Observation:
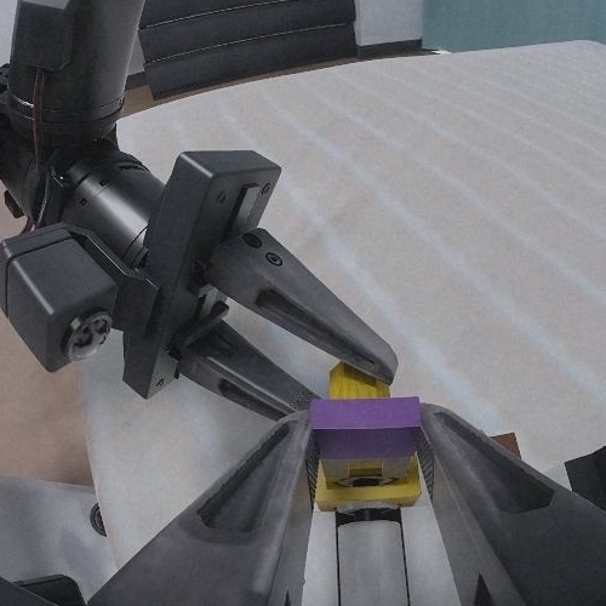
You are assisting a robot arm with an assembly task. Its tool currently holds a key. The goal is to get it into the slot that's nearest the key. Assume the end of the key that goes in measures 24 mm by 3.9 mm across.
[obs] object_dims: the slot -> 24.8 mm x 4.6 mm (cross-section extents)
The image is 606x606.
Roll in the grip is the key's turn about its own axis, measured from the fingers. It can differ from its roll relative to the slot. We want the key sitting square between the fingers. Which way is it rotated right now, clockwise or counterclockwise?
Right now it's rotated clockwise, by 2°.
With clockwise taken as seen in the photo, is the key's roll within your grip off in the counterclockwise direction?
No
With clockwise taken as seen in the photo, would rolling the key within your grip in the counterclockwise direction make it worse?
No
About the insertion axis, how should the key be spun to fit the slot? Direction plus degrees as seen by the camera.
CCW 2°
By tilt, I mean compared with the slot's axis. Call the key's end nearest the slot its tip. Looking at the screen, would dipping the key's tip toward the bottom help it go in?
No
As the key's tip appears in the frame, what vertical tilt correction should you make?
Tip tilted up
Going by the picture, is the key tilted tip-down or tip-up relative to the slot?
tip-down
